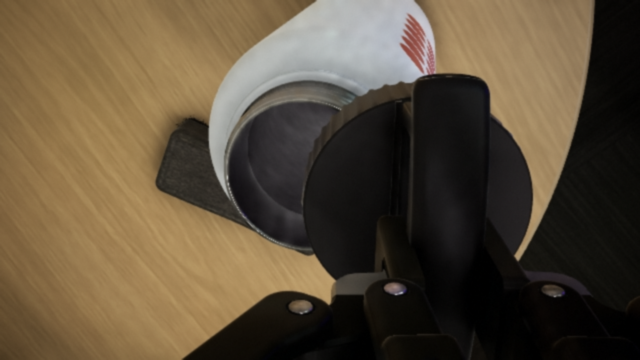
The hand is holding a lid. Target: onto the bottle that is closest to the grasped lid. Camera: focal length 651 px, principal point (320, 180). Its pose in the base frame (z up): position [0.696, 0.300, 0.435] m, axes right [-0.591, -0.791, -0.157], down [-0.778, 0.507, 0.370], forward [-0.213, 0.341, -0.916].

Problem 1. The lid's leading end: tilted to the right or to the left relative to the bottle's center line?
Left
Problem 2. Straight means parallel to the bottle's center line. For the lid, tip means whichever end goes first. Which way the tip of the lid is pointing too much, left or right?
It points too much to the left.
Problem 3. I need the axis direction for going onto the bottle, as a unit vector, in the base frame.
[0.00, 0.00, -1.00]
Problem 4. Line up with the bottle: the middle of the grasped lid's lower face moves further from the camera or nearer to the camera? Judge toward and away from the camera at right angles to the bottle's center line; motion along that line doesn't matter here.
Further
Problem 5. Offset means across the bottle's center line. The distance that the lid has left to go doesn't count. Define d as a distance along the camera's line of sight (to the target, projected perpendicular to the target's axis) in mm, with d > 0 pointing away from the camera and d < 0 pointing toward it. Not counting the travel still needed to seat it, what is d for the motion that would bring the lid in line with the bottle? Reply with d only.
10.9
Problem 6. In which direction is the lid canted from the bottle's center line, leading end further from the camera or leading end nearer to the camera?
Further
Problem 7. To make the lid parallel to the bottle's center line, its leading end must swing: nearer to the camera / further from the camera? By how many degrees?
Nearer, 3 degrees
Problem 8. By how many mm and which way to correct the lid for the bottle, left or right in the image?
34.0 mm left
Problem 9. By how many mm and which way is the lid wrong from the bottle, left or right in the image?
34.0 mm right
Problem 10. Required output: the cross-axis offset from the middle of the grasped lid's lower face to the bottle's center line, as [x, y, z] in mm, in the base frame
[19.3, 30.0, 0.0]
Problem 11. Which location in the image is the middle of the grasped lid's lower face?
(408, 183)
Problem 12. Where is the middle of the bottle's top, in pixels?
(304, 178)
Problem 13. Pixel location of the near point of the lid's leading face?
(439, 83)
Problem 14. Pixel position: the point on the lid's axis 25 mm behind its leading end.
(419, 215)
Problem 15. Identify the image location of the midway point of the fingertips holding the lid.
(429, 249)
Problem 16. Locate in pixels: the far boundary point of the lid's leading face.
(380, 274)
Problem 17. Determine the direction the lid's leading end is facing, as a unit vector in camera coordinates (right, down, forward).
[0.00, -0.35, 0.93]
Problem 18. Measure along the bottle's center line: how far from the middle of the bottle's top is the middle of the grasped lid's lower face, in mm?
5.5 mm
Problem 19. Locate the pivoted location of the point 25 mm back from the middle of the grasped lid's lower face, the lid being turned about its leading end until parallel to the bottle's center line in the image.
(405, 216)
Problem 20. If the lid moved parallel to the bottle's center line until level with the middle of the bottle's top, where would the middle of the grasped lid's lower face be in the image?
(409, 177)
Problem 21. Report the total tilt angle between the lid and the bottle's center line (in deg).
9 degrees
